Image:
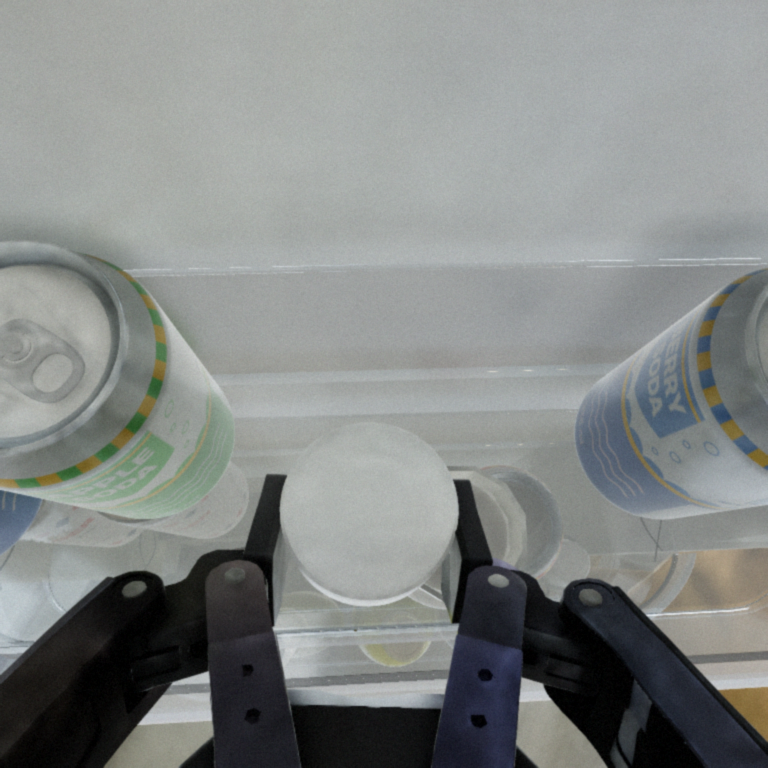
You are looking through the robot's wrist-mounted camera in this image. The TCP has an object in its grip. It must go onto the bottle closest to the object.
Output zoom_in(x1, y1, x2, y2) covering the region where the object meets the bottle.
zoom_in(90, 280, 560, 750)
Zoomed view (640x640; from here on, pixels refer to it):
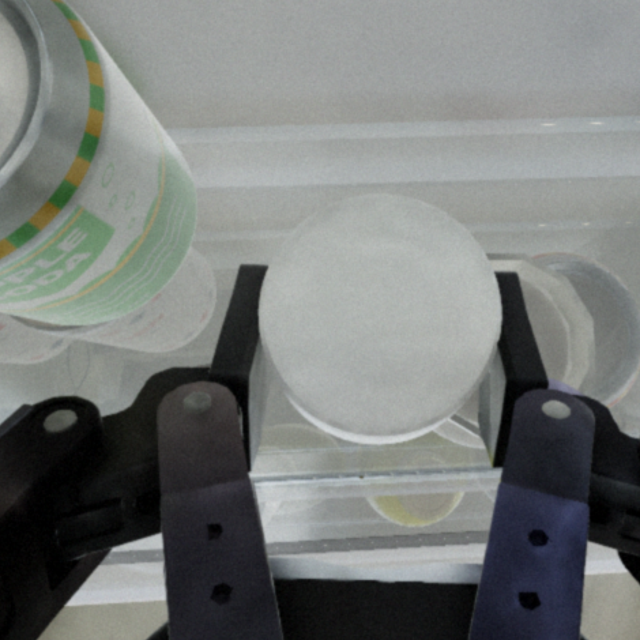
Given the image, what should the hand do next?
Tilt the object's back end 6 degrees down in the image, pivoting on its leading end. Shift the object 26.1 mm right and 2.9 mm down in the image. Then slide it straight on.
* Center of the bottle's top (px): [505, 343]
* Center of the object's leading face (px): [378, 326]
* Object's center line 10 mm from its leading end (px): [379, 316]
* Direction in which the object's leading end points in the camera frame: [-0.05, 0.39, 0.92]
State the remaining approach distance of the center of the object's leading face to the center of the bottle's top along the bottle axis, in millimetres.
Can't tell exactly when looking along the axis: about 0 to 13 mm. A look from the side would help.
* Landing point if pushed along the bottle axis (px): [377, 328]
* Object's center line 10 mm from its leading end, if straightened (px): [380, 322]
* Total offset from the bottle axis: 26.3 mm
